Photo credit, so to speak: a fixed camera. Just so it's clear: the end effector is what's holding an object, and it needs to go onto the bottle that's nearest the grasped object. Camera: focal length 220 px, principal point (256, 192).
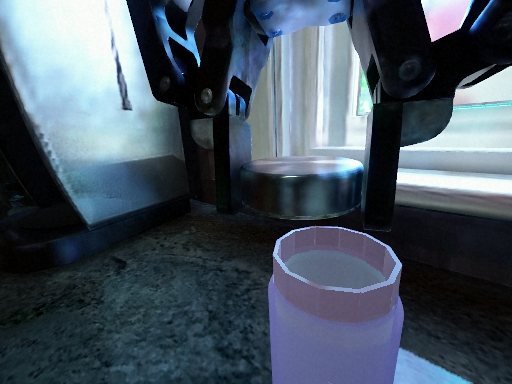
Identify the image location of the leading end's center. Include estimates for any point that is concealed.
(298, 197)
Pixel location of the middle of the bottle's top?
(331, 250)
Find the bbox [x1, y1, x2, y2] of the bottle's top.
[273, 225, 400, 292]
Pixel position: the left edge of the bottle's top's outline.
(273, 245)
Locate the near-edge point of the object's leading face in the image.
(293, 220)
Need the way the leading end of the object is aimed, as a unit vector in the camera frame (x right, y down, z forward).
[0.05, 0.96, 0.28]
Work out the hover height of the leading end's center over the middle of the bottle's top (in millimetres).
12.7 mm
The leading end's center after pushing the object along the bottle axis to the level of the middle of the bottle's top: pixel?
(298, 227)
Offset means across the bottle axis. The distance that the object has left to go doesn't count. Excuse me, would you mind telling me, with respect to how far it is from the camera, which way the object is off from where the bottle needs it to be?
Too far from the camera
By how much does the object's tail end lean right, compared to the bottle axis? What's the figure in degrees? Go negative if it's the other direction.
0
